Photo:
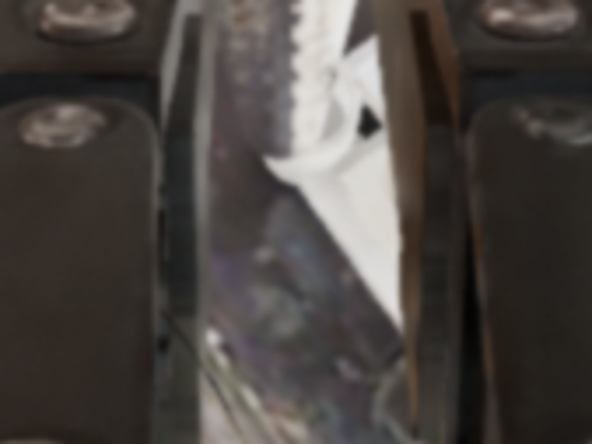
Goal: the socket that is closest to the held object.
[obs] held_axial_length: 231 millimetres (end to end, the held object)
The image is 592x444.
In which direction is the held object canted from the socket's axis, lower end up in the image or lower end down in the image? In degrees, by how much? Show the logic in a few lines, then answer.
Lower end at (282, 118)
50 mm back along its center line: (282, 93)
If it were straight, that would be at (280, 72)
The difference has a component of 21.2 px down in the image
At about 6.06 px/mm, that's 21.2 / 6.06 = 3.5 mm
Its back end leans asin(3.5 / 50) = 4° that way, so its lower end points up in the image
Answer: Up, 4°
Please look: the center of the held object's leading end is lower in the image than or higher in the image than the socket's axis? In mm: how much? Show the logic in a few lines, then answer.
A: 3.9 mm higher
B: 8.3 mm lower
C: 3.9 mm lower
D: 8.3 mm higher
Lower end at (282, 118), socket at (308, 102)
Gap along the axis ≈ 4.8 mm
Pushed straight in, it lands at (282, 122)
Its miss has a component of 20.1 px down in the image
Scale that way ≈ 5.15 px/mm
Offset = 20.1 / 5.15 = 3.9 mm
Answer: C
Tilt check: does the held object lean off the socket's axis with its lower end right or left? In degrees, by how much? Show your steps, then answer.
Lower end at (282, 118)
50 mm back along its center line: (282, 93)
If it were straight, that would be at (280, 72)
The difference has a component of 1.3 px right
At about 6.16 px/mm, that's 1.3 / 6.16 = 0.2 mm
Its back end leans asin(0.2 / 50) = 0° that way
Answer: 0°
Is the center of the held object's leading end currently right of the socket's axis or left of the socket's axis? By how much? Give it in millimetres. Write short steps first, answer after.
Lower end at (282, 118), socket at (308, 102)
Gap along the axis ≈ 4.8 mm
Pushed straight in, it lands at (282, 122)
Its miss has a component of 26.0 px left
Scale that way ≈ 5.22 px/mm
Offset = 26.0 / 5.22 = 5.0 mm
Answer: Left, 5.0 mm
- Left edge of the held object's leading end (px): (241, 118)
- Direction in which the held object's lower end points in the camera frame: [-0.01, 0.13, 0.99]
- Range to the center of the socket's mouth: 35.5 cm
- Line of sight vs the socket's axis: 9°
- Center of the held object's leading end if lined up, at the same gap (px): (308, 98)
